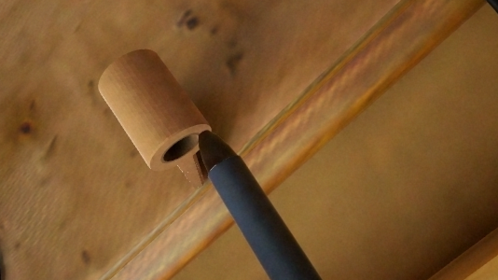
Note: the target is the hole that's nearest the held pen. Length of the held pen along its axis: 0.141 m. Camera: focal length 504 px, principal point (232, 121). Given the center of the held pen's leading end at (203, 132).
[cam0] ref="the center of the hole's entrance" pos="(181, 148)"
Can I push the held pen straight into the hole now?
Not yet. Tilt the held pen's tail end 4° right and 9° away from the camera, pivoting on its leading end. Shift the held pen 7 mm left and 6 mm away from the camera. Then slide it straight in.

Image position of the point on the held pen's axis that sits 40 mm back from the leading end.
(280, 255)

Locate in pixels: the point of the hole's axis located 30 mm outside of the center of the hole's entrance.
(241, 233)

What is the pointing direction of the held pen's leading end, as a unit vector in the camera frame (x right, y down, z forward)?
[-0.49, -0.71, 0.51]

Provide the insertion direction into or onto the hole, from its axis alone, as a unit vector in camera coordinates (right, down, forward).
[-0.57, -0.74, 0.36]

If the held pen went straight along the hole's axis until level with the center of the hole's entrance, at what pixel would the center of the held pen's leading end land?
(198, 126)

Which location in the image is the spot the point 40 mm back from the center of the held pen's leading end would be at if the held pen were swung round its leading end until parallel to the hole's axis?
(291, 253)
